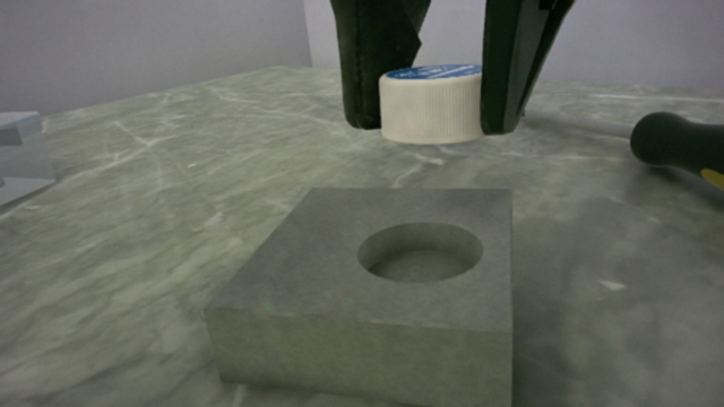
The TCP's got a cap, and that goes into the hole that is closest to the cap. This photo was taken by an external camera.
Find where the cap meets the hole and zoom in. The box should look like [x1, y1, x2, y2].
[280, 0, 610, 330]
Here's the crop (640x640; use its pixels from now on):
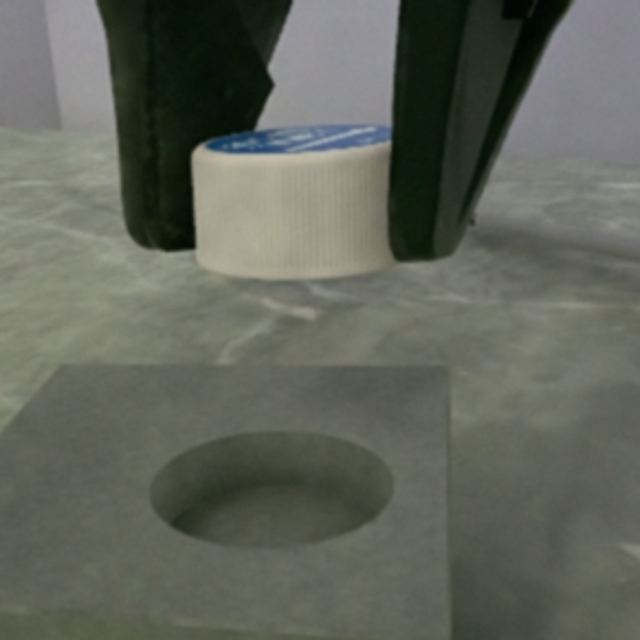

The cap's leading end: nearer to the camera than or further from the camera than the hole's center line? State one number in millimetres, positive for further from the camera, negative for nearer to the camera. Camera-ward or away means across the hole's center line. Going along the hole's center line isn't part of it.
16.6

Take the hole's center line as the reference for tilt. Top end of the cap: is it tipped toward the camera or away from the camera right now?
away

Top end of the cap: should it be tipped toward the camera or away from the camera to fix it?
toward

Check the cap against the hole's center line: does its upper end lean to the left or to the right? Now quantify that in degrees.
0.5 degrees right

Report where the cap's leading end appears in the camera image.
(308,251)

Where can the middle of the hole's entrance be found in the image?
(270,483)

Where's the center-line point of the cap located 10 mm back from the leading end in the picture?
(305,176)

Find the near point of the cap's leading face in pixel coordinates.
(312,279)

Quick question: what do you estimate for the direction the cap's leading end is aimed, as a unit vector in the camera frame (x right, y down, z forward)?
[0.08, 0.93, 0.35]

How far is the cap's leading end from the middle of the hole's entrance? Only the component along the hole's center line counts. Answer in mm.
25.8 mm

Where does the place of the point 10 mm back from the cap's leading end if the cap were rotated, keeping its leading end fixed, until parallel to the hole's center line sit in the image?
(305,176)

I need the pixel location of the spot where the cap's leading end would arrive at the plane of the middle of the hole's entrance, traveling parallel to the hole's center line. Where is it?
(315,426)

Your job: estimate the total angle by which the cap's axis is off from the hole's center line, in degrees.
2.5
